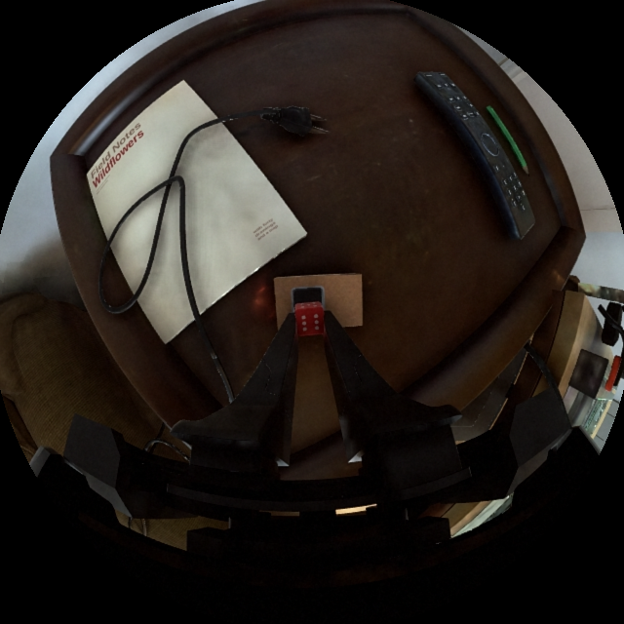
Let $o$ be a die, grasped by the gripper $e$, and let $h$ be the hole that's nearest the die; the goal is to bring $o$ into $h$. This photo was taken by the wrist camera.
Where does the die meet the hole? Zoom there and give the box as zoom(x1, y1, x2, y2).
zoom(280, 270, 380, 370)
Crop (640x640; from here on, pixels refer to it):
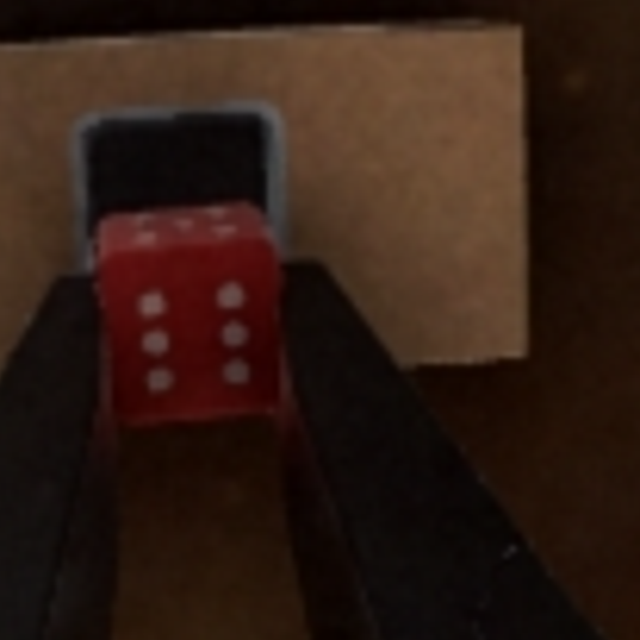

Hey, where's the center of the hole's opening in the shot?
(181, 213)

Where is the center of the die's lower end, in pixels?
(185, 286)

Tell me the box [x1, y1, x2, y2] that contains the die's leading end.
[95, 197, 272, 372]

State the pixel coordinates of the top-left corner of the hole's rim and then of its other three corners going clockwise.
(78, 121), (273, 110), (281, 302), (91, 315)

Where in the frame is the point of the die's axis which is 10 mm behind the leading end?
(191, 322)

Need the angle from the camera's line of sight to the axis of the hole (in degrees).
9 degrees

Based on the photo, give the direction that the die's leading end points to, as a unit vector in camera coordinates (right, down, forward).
[-0.07, -0.27, 0.96]

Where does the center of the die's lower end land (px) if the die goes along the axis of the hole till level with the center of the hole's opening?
(184, 282)

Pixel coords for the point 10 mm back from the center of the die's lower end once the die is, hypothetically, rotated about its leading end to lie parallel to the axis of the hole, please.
(191, 312)

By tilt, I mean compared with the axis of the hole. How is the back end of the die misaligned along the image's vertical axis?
Tilted down

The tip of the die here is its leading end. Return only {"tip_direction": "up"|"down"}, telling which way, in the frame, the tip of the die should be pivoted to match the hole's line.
{"tip_direction": "down"}

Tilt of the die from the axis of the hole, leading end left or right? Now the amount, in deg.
0 degrees

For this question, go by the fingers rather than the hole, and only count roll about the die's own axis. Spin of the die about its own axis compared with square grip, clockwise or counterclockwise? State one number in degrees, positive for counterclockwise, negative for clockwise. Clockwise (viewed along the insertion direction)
2

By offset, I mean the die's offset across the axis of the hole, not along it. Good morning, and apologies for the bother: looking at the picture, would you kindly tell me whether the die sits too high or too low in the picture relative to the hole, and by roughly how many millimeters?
Too low, by 6.0 mm

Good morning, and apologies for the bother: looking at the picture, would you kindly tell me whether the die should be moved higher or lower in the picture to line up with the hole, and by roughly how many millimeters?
Higher, by 6.0 mm

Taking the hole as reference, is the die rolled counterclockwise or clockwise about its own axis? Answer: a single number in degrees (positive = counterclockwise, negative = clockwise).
2
